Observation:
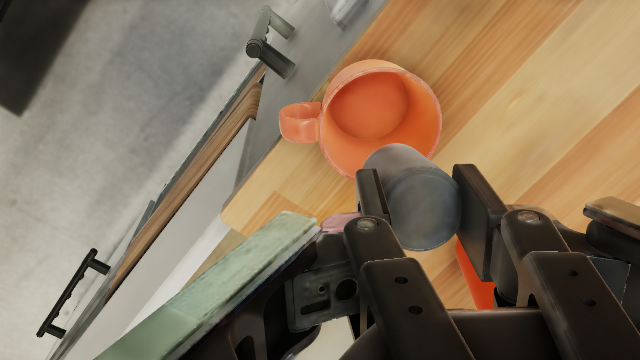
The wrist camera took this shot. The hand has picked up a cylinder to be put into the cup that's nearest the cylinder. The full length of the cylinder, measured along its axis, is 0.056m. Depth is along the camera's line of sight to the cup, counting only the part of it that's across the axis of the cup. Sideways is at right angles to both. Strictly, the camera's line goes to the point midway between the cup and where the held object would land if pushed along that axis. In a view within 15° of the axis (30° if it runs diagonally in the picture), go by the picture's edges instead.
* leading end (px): x=394, y=177
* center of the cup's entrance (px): x=380, y=129
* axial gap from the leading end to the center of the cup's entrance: 35.0 mm
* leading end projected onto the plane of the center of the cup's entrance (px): x=381, y=143
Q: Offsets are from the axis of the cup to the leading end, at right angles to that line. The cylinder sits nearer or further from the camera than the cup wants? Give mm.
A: Further, 7.0 mm.
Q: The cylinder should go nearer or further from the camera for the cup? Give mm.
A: Nearer, 7.0 mm.
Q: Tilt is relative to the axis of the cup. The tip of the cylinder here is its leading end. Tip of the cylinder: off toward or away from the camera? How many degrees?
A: Away, 15°
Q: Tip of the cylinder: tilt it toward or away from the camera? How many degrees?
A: Toward, 15°
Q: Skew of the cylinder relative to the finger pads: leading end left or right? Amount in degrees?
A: 1° left
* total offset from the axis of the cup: 7.4 mm
